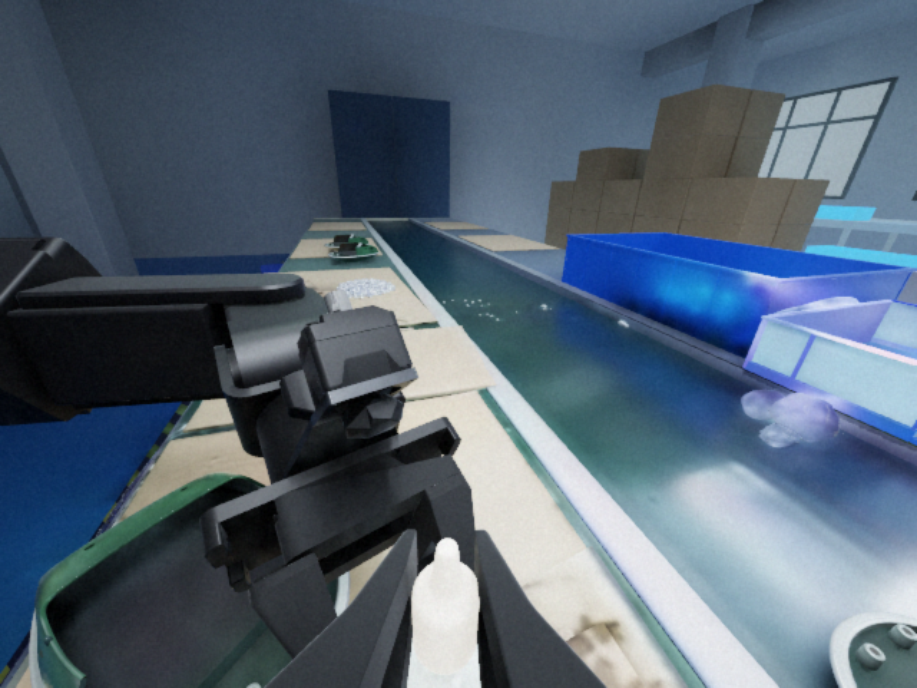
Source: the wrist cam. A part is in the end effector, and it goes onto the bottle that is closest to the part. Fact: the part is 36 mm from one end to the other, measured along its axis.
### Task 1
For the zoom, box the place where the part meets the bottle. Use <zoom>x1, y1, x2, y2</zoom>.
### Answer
<zoom>320, 438, 570, 688</zoom>
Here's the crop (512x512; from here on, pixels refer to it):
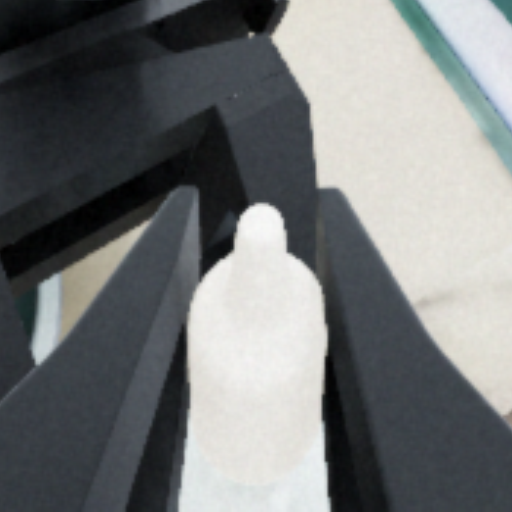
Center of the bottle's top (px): (243, 447)
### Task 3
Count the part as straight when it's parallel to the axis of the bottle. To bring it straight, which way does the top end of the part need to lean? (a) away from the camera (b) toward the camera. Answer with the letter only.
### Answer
a
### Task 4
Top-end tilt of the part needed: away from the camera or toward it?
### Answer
The top end needs tilting 2° away from the camera.
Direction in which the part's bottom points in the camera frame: [0.00, 0.90, 0.44]
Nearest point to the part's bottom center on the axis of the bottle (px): (242, 383)
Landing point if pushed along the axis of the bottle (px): (256, 461)
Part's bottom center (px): (256, 397)
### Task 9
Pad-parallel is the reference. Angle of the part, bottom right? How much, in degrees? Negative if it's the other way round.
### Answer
0
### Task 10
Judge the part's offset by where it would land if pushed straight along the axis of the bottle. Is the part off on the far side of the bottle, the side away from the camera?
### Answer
No
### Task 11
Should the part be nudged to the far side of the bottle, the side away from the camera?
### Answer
Yes
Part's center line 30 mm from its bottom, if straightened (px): (257, 243)
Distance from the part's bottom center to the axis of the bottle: 2.5 mm
